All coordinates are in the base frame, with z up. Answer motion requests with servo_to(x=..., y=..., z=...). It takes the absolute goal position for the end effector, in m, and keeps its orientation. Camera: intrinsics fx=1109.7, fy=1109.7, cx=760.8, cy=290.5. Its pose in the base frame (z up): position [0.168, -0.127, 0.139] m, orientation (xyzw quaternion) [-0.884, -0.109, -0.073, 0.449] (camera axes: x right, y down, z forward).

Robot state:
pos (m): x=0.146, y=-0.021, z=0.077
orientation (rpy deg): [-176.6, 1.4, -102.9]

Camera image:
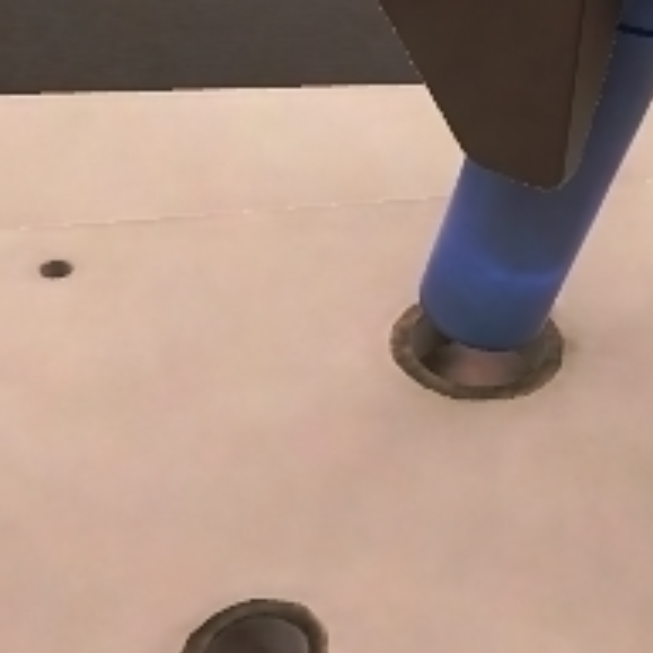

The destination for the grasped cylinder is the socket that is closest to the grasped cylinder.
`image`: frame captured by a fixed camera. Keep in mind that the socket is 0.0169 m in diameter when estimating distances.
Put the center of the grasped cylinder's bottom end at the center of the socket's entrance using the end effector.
servo_to(x=0.146, y=-0.021, z=0.071)

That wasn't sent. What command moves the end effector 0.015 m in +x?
servo_to(x=0.161, y=-0.021, z=0.077)

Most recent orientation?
[-176.6, 1.4, -102.9]
